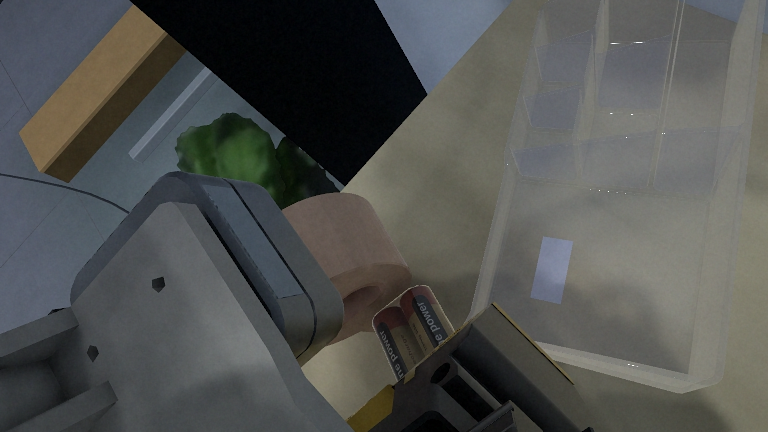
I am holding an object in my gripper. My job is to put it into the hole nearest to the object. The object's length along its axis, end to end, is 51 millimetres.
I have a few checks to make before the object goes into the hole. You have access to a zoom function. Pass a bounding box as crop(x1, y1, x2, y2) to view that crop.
crop(260, 150, 540, 430)
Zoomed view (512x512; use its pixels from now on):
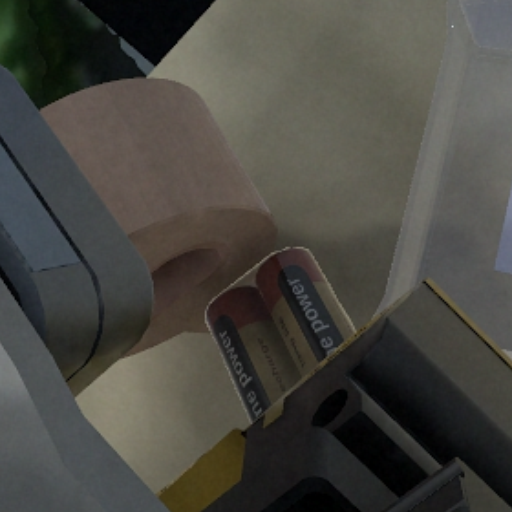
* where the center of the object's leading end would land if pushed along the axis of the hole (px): x=246, y=264
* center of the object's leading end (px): x=256, y=281
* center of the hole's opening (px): x=155, y=293
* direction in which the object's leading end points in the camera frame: [-0.37, -0.65, 0.66]
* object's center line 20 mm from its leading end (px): x=293, y=354

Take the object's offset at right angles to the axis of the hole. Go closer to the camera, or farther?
Closer.
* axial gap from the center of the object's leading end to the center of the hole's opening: 4.6 mm
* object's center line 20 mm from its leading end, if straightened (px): x=299, y=359

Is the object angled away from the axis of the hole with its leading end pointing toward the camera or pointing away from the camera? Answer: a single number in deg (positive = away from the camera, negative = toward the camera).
+11
